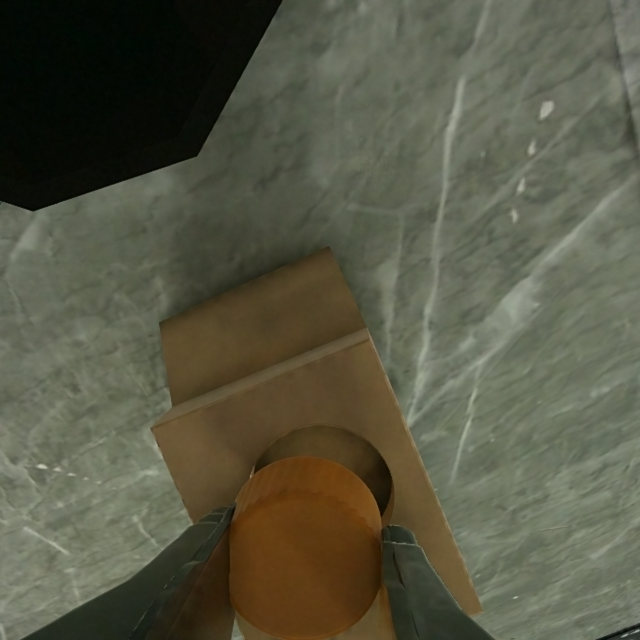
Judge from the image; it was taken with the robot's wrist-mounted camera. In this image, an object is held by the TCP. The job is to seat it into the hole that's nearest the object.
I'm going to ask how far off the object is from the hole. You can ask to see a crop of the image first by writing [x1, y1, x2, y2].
[140, 370, 410, 640]
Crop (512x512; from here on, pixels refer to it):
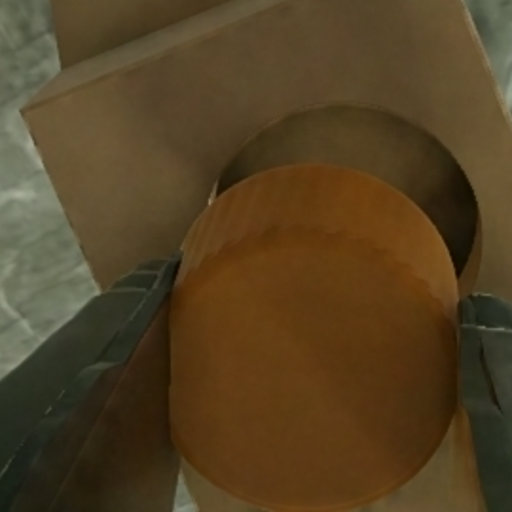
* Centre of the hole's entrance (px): (343, 239)
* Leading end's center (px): (314, 300)
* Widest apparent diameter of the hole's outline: 279 px
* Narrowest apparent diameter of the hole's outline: 269 px
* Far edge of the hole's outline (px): (326, 372)
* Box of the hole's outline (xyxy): [205, 103, 482, 373]
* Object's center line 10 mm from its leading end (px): (308, 348)
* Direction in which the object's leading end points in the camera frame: [0.04, -0.18, 0.98]
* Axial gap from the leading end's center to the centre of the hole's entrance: 10 mm
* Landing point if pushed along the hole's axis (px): (319, 263)
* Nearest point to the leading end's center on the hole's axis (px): (339, 273)
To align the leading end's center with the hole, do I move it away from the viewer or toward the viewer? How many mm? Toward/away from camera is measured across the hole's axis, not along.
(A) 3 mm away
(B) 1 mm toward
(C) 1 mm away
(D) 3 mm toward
D
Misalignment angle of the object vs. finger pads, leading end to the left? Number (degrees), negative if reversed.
0.7
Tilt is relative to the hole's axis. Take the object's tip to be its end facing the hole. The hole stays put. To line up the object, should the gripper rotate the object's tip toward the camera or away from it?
Rotate the tip 4.8° away from the camera.
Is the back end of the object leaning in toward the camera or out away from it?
away
